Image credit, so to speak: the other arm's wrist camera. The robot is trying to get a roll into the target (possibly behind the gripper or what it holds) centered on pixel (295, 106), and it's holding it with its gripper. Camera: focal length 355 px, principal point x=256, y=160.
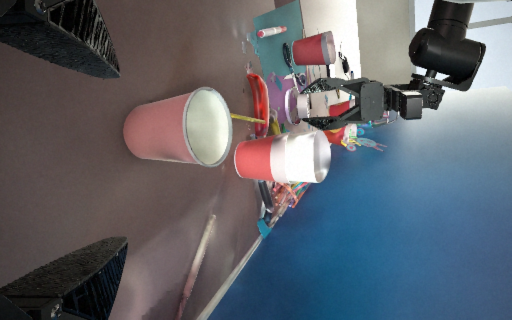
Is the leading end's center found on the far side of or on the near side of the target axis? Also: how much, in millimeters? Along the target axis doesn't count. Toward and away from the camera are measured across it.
Unclear from this view: probably between 10.0 mm to the near side and 19.0 mm to the far side. A closer look or another angle would help.

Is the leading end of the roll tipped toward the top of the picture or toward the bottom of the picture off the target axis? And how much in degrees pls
2 degrees up

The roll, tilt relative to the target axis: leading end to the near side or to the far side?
Near side

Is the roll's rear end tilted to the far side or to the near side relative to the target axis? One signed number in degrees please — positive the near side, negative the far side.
-11
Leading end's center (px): x=298, y=106
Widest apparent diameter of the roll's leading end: 24 px
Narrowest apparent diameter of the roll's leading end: 3 px
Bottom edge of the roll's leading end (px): x=299, y=118
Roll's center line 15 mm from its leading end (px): x=305, y=106
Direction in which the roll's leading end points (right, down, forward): [-0.97, 0.02, 0.25]
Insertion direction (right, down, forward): [-0.90, 0.02, 0.43]
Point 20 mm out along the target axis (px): x=304, y=105
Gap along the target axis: 5.6 mm
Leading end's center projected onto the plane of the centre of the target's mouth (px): x=296, y=106
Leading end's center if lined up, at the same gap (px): x=298, y=106
